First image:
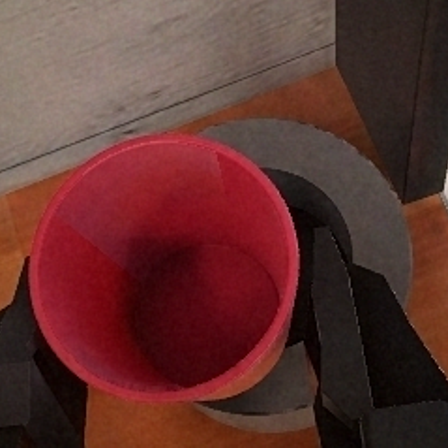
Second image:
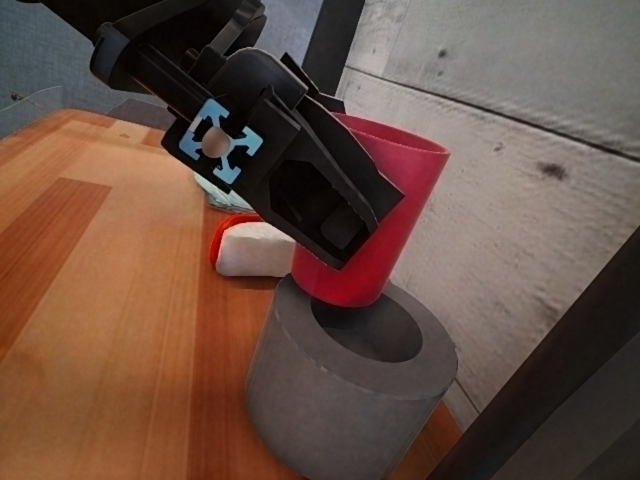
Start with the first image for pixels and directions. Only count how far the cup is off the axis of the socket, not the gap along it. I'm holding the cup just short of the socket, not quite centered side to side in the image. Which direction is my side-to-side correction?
Rightward.

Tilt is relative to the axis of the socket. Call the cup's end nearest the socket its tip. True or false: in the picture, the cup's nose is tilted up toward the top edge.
True

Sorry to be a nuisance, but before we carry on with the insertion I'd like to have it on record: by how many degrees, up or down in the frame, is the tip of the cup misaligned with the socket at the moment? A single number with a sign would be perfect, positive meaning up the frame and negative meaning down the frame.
+3°

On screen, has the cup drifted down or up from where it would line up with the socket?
Down

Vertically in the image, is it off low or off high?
Low
